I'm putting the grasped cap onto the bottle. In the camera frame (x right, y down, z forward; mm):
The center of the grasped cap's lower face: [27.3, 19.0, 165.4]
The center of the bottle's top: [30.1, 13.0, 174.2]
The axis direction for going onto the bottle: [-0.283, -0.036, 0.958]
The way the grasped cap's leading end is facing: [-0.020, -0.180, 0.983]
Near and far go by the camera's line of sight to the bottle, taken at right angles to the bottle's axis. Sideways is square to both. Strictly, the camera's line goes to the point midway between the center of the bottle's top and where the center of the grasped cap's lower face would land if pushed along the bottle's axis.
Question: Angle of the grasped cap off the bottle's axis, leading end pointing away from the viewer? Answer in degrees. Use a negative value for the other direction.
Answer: 12

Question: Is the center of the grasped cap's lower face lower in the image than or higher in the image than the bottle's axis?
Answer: lower

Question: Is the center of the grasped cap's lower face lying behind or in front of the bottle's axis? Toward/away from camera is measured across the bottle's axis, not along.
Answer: in front

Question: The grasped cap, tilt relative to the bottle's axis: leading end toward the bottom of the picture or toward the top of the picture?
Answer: up
